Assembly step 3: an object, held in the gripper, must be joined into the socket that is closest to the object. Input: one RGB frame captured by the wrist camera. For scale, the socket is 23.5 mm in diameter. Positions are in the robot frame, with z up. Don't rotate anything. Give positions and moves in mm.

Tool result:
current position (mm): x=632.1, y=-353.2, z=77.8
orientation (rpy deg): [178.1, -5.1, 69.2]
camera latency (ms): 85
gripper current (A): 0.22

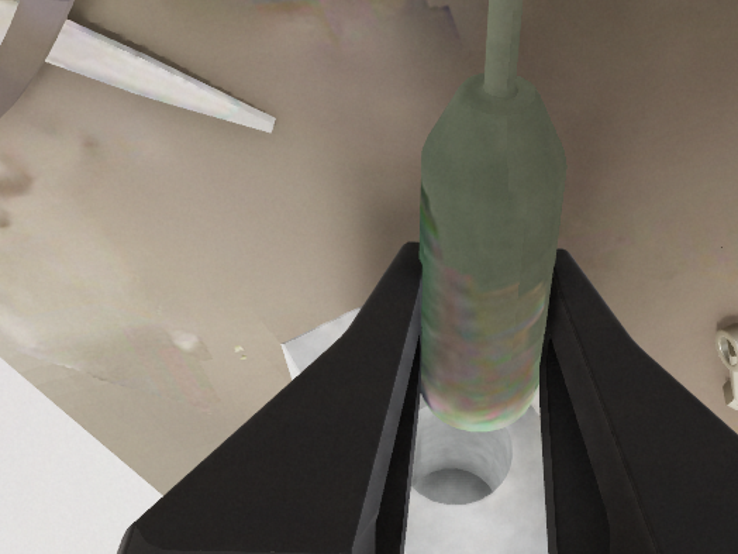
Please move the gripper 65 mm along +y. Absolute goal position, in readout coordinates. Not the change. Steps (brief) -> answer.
Now at x=632.1, y=-353.2, z=77.8
Move by x=0.0, y=65.0, z=0.0
x: 632.1 + 0.0 = 632.1
y: -353.2 + 65.0 = -288.2
z: 77.8 + 0.0 = 77.8
Answer: x=632.1, y=-288.2, z=77.8
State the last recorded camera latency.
85 ms
